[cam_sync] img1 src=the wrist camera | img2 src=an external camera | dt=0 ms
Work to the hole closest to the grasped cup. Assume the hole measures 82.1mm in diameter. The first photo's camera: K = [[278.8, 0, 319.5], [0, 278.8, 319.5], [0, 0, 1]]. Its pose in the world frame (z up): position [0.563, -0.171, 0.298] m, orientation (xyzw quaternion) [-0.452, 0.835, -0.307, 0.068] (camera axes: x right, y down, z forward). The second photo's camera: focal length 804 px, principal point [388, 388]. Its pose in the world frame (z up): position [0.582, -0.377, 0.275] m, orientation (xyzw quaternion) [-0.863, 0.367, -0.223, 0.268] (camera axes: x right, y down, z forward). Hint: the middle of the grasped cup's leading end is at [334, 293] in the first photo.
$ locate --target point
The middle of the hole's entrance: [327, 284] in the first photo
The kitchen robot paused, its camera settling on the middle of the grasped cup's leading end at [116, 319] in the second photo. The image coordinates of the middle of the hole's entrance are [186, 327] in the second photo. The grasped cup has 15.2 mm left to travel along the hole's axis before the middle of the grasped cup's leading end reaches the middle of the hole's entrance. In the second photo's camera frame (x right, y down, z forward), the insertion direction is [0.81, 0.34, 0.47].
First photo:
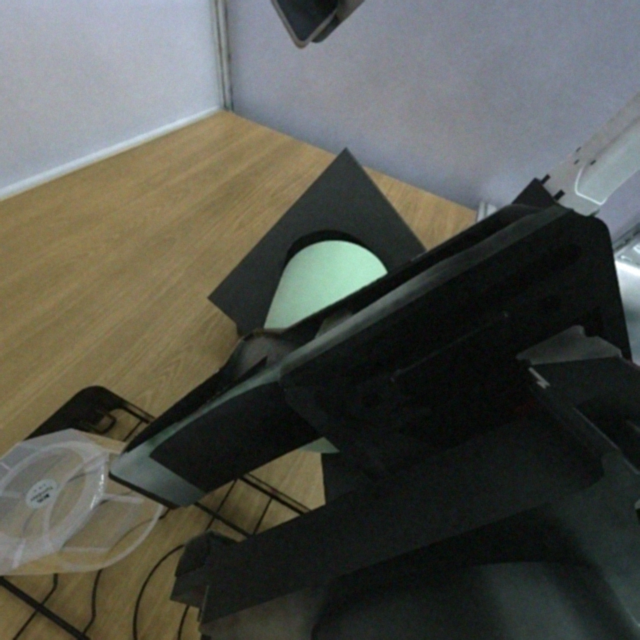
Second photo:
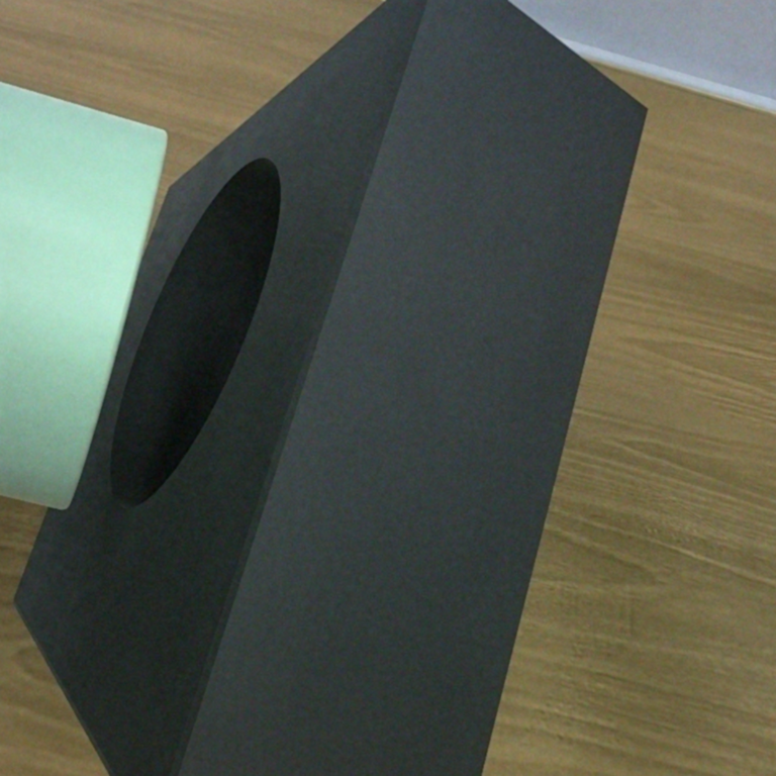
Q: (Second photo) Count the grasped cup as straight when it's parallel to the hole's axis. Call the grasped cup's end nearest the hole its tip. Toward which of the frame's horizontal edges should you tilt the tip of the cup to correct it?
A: Toward the bottom edge
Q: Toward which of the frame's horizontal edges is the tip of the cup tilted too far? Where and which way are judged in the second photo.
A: Toward the top edge
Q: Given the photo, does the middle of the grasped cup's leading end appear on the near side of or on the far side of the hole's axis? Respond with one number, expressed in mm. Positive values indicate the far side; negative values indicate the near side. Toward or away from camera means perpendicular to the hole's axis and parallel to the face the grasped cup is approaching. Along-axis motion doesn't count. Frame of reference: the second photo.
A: -5.1
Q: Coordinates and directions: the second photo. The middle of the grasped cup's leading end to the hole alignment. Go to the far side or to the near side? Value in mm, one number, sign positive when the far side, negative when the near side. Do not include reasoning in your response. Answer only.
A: 5.1
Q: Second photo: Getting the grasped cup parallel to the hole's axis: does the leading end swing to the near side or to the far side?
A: Far side
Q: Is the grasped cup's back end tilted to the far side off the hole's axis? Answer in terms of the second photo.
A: Yes
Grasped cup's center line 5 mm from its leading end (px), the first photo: [333, 296]
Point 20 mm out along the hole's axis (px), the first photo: [325, 294]
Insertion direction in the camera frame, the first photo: [0.11, -0.46, 0.88]
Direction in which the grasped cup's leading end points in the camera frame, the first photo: [0.14, -0.61, 0.78]
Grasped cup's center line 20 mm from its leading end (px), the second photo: [11, 291]
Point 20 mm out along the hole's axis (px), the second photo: [97, 291]
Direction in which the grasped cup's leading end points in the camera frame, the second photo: [0.90, 0.24, 0.36]
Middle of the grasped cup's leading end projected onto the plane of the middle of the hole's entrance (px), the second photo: [185, 347]
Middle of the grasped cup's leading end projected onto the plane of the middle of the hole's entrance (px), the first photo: [335, 285]
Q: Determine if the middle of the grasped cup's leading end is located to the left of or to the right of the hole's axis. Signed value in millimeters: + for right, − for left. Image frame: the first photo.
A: 6.5
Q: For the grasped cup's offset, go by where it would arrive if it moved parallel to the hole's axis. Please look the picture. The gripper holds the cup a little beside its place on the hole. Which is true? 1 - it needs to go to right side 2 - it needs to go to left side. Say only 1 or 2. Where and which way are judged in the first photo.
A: 2
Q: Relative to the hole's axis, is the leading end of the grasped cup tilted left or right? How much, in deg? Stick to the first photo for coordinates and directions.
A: 0 degrees
